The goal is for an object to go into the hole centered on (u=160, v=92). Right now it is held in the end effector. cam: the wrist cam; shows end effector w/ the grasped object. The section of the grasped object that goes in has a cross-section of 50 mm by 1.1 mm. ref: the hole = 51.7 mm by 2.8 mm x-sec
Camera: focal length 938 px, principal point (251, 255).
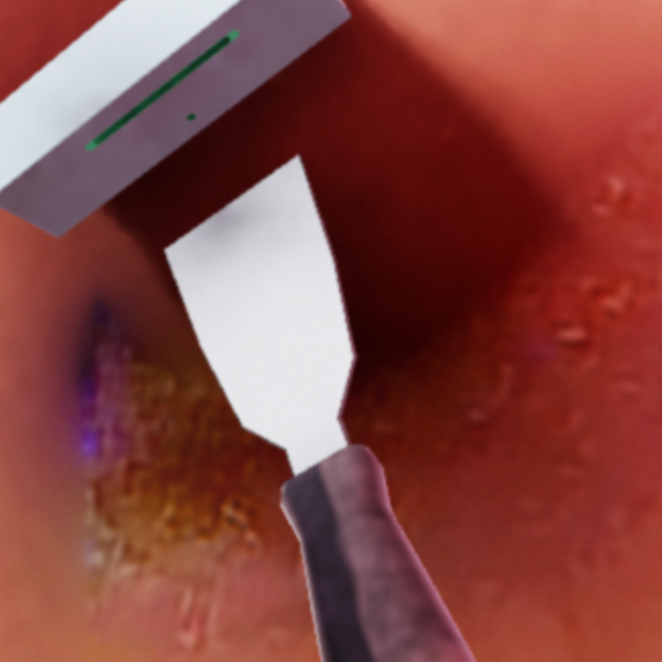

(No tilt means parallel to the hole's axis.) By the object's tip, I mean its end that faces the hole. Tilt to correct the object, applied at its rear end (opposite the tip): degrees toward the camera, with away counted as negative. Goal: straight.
-9°

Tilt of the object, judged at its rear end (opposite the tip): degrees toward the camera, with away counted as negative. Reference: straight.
9°

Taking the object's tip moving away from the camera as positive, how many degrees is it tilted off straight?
9°

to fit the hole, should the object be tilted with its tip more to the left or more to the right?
left

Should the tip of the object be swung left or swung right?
It should be swung left.

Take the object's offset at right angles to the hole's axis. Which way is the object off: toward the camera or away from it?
Away from the camera, 20.9 mm.

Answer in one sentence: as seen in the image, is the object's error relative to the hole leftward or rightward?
Its error is rightward.

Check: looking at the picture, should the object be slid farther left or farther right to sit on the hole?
Farther left

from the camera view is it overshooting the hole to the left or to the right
to the right
